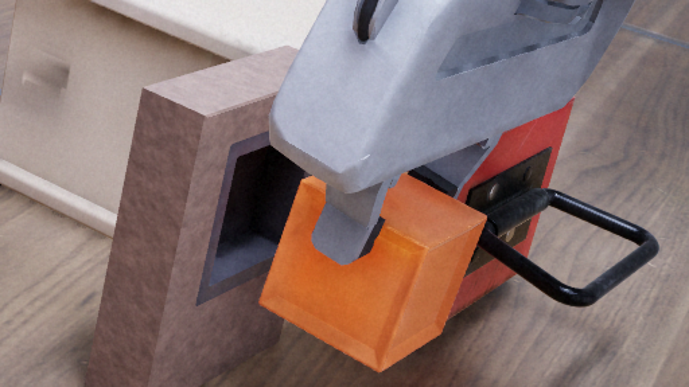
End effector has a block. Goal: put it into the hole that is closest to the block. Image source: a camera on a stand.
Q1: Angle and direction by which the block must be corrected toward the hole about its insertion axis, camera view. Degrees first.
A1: 3.2° counterclockwise
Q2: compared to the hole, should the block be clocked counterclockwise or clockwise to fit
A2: counterclockwise
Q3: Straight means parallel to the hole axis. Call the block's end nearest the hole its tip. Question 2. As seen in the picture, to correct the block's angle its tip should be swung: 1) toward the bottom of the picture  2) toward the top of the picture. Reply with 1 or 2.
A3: 1
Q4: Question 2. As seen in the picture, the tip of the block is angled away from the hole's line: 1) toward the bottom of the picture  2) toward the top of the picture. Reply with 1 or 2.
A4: 2
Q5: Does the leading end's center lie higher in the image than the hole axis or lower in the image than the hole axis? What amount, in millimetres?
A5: 0.8 mm higher
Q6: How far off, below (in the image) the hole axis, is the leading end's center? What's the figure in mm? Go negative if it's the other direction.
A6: -0.8
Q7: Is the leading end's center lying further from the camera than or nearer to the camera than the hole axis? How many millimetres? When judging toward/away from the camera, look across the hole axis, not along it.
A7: 0.7 mm nearer
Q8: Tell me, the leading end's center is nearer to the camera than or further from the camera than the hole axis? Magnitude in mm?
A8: 0.7 mm nearer
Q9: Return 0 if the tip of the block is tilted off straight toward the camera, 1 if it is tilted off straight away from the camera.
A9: 0
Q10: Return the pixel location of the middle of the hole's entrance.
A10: (262, 205)
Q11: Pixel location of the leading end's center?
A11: (313, 227)
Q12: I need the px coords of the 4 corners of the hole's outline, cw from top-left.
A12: (237, 157), (315, 127), (286, 249), (208, 287)
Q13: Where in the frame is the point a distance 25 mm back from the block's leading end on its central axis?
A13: (369, 257)
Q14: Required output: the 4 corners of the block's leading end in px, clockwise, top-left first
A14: (300, 178), (367, 152), (325, 270), (256, 304)
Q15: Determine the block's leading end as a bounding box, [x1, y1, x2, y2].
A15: [256, 152, 367, 304]
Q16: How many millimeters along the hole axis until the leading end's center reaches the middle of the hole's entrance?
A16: 23.1 mm
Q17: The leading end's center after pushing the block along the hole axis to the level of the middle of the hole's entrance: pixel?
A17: (263, 203)
